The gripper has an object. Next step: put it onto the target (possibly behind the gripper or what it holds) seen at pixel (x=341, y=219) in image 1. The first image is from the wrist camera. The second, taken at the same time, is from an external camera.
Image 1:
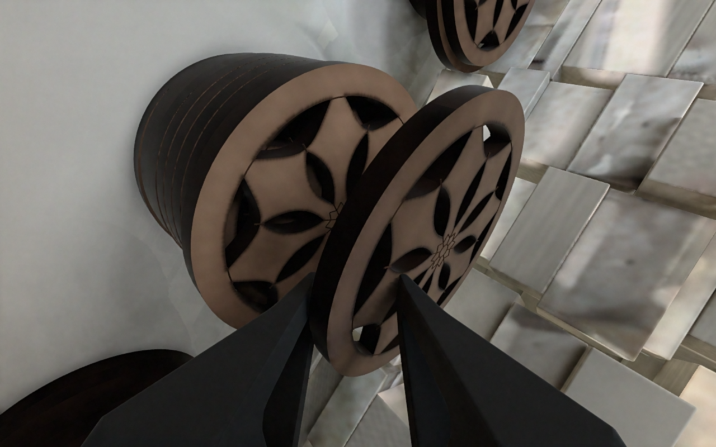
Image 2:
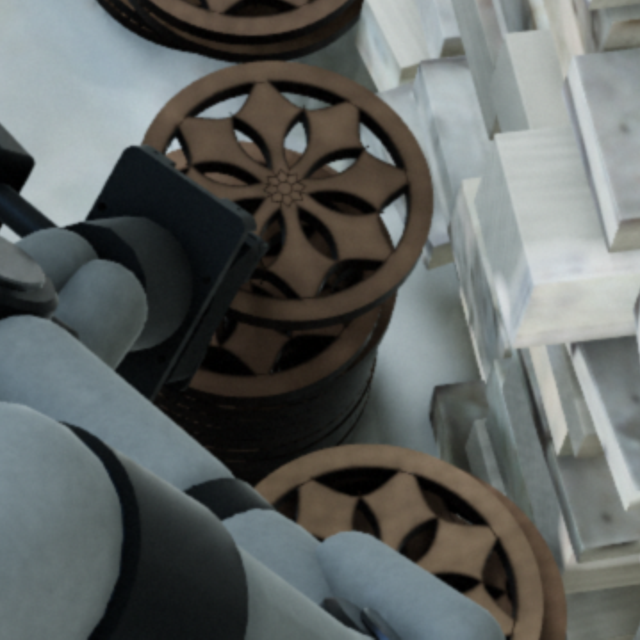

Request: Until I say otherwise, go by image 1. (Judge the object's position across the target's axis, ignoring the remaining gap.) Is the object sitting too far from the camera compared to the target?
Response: Yes

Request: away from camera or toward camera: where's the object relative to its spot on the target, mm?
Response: away from camera, 19 mm

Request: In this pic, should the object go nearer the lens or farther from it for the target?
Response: Nearer

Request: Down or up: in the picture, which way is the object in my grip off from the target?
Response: up

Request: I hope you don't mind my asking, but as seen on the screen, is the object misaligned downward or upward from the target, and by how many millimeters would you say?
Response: Upward, 12 mm
